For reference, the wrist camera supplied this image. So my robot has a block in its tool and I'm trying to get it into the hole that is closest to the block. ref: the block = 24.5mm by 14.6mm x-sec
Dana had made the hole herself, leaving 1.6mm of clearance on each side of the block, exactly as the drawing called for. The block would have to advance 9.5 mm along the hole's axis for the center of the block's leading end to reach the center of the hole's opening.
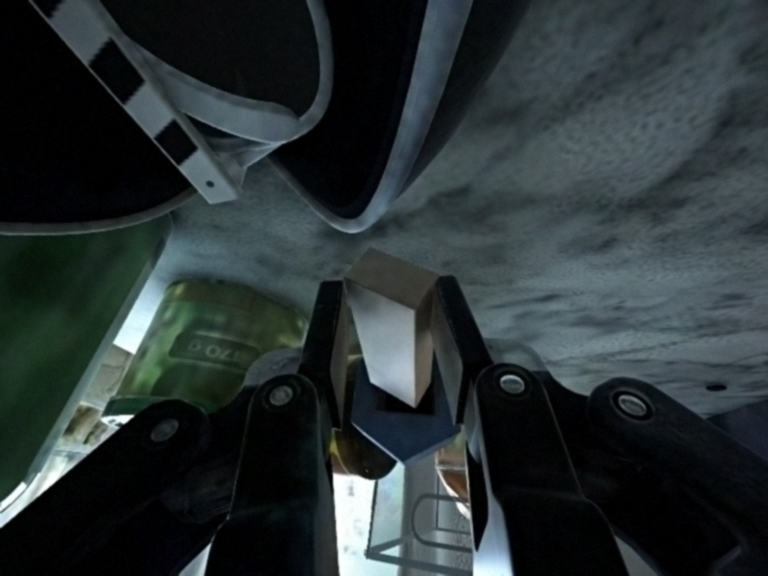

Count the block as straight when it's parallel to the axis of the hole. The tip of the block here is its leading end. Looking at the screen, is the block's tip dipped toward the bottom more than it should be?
Yes
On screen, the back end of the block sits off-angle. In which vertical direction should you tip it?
Down
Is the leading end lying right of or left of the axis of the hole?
left
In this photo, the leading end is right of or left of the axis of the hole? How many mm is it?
left, 3 mm
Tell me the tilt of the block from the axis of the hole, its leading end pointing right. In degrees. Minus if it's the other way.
-0.8
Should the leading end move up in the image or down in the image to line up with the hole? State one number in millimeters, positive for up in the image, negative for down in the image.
-3
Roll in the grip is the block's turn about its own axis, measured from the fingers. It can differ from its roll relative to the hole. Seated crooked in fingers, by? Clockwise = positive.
+34.7°
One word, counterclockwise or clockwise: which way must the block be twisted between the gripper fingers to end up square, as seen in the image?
counterclockwise
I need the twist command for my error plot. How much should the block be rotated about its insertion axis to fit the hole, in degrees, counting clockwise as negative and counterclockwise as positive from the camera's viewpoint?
26.0°
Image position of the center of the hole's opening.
[406, 393]
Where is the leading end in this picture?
[400, 381]
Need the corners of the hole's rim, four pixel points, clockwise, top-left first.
[380, 373], [435, 377], [435, 415], [376, 410]
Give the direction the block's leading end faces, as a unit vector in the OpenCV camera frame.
[0.07, 0.63, 0.77]
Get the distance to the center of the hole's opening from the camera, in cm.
16.9 cm
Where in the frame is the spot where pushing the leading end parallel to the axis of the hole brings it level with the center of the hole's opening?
[401, 387]
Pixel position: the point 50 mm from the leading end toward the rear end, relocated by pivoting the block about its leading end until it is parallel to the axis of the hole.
[392, 341]
